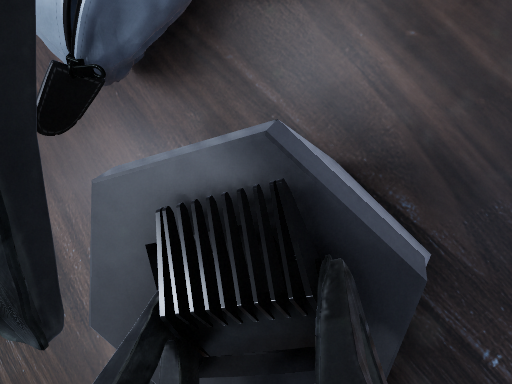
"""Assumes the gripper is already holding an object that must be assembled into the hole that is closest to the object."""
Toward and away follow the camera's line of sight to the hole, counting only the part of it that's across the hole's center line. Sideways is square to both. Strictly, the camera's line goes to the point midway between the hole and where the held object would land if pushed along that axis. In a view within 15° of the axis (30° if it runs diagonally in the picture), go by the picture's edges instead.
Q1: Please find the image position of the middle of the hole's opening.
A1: (231, 307)

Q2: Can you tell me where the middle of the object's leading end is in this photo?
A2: (249, 269)

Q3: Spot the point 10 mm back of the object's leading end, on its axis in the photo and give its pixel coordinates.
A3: (240, 288)

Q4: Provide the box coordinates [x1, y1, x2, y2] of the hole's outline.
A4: [133, 217, 332, 379]

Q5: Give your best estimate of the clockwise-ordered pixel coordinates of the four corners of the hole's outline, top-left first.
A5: (133, 247), (279, 217), (332, 370), (194, 379)

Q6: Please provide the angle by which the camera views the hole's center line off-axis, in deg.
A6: 41

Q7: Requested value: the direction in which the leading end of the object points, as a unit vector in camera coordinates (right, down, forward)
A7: [0.27, -0.37, 0.89]

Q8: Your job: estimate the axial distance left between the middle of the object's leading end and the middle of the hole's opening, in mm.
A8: 5.5

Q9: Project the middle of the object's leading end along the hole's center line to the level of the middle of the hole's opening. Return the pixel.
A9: (254, 260)

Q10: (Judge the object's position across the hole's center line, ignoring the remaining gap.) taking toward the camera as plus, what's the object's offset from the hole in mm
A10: +21.5 mm

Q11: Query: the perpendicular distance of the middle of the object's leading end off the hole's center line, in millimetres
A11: 21.5
